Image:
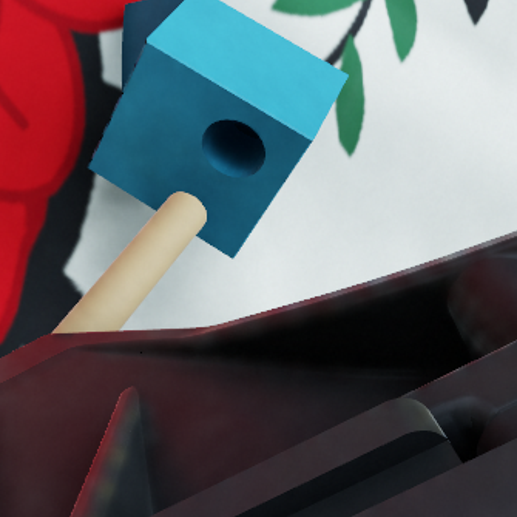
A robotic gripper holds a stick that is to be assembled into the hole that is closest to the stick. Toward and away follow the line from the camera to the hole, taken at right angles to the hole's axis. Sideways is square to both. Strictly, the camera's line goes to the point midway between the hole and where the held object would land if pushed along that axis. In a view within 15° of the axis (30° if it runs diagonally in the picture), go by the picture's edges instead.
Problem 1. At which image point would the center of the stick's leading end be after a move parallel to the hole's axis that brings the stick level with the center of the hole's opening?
(218, 164)
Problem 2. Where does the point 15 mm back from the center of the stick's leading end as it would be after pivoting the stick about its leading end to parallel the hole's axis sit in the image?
(156, 257)
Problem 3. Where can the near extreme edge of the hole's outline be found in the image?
(248, 125)
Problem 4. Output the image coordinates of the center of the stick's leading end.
(189, 207)
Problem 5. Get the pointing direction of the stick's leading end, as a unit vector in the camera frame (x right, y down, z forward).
[0.56, -0.56, 0.61]
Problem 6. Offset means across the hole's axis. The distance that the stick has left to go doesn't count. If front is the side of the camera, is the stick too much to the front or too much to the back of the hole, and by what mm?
Too much to the back, 5 mm.
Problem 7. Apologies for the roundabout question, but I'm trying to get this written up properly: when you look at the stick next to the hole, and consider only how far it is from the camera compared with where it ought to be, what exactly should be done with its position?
Move it closer to the camera
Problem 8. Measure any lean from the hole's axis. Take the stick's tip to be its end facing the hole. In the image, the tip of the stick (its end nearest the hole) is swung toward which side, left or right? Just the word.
right
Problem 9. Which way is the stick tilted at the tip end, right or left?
Right
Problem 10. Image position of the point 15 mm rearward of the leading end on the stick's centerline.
(144, 261)
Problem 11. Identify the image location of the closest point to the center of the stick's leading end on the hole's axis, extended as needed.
(204, 192)
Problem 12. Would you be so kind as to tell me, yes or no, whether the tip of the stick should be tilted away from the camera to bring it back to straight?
Yes
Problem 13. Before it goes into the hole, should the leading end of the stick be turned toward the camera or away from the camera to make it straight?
away
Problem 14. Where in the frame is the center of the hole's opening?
(233, 148)
